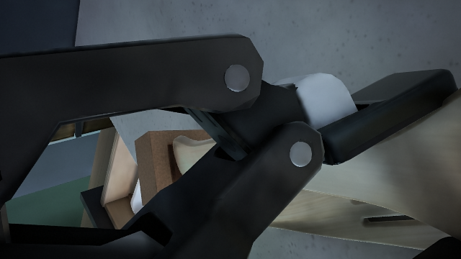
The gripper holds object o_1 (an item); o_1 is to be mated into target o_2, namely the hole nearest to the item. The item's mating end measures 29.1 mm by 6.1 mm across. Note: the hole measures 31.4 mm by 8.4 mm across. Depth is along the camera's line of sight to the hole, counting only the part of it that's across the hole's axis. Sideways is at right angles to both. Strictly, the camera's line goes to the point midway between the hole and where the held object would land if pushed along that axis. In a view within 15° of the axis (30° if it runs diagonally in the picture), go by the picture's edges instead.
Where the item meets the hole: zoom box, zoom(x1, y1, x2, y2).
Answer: zoom(130, 100, 230, 200)
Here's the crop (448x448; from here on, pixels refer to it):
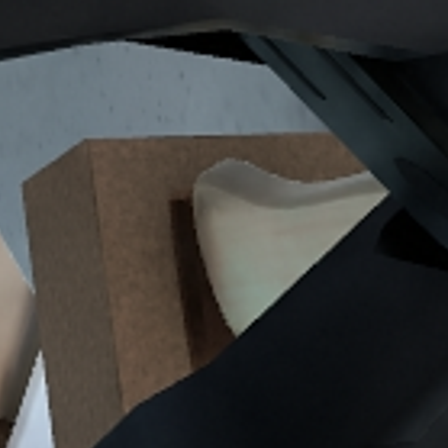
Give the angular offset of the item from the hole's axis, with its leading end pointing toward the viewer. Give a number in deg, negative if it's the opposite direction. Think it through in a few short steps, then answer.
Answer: Leading end at (218, 256)
30 mm back along its center line: (289, 262)
If it were straight, that would be at (311, 209)
The difference has a component of 39.2 px toward the viewer
At about 6.27 px/mm, that's 39.2 / 6.27 = 6.3 mm
Its back end leans asin(6.3 / 30) = 12° that way, so its leading end points away from the viewer
Final answer: -12
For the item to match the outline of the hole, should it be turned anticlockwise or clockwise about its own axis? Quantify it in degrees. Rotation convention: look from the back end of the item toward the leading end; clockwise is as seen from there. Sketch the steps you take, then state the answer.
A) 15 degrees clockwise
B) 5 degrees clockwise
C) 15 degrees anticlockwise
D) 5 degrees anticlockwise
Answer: Across its leading end, its midline runs from (204, 208) to (233, 304)
Matched to the hole, that would run from (216, 205) to (221, 307)
So it's rolled about 15° anticlockwise
Final answer: A
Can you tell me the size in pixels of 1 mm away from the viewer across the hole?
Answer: 5.9
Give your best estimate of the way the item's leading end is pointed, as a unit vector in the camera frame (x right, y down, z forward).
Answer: [-0.42, 0.02, 0.91]
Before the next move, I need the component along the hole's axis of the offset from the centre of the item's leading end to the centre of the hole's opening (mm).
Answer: 6.4 mm
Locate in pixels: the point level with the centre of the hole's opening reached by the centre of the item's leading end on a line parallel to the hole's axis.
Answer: (200, 265)
